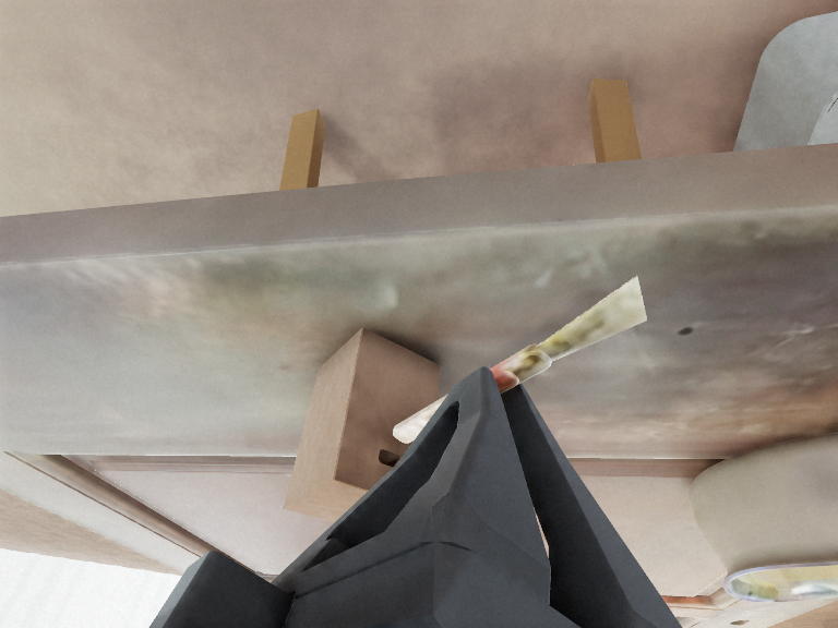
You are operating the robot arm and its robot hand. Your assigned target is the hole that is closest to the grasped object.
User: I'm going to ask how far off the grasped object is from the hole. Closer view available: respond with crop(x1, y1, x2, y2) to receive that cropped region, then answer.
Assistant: crop(330, 400, 440, 510)
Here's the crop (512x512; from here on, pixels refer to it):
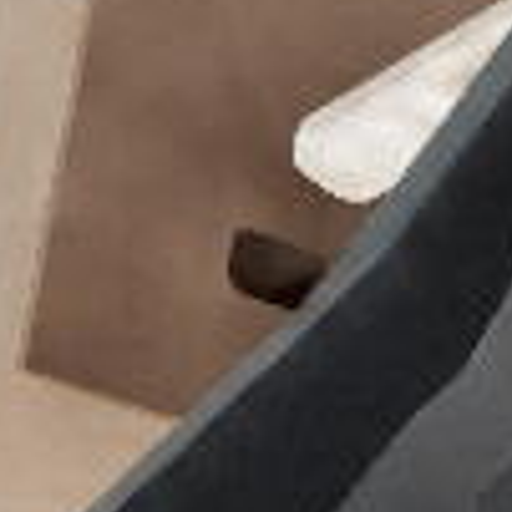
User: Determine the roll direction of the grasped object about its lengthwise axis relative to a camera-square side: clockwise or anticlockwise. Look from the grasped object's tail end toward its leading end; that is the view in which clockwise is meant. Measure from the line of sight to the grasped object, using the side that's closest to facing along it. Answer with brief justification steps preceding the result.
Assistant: Across its leading end, its midline runs from (287, 142) to (354, 192)
Square to the camera, that would run from (300, 127) to (342, 207)
So it's rolled about 31° anticlockwise
Final answer: anticlockwise
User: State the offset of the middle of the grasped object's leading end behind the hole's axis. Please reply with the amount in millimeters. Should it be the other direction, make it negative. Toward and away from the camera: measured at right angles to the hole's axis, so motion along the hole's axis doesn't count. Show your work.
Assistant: Leading end at (321, 167), hole at (279, 273)
Gap along the axis ≈ 8.1 mm
Pushed straight in, it lands at (268, 198)
Its miss has a component of 23.7 px away from the viewer
Scale that way ≈ 9.38 px/mm
Offset = 23.7 / 9.38 = 2.5 mm
Final answer: 2.5
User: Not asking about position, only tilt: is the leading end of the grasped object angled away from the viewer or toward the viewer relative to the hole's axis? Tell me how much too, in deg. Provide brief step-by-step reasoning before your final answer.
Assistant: If it were straight, the grasped object would be seen about 40° from end-on
It's seen about 38° from end-on
Its tail end leans 40 - 38 = 2° toward the viewer, so its leading end points away from the viewer
Final answer: 2 degrees away
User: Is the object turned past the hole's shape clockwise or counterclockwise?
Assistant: clockwise
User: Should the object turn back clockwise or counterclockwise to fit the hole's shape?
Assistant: counterclockwise
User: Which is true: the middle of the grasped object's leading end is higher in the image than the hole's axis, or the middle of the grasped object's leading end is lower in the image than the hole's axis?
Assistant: higher
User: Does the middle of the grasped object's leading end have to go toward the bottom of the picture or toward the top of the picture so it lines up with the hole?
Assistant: down
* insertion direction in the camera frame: [-0.59, 0.50, 0.63]
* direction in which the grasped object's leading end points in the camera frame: [-0.58, 0.49, 0.66]
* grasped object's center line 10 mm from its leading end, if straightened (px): (391, 126)
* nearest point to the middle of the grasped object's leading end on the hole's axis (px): (333, 244)
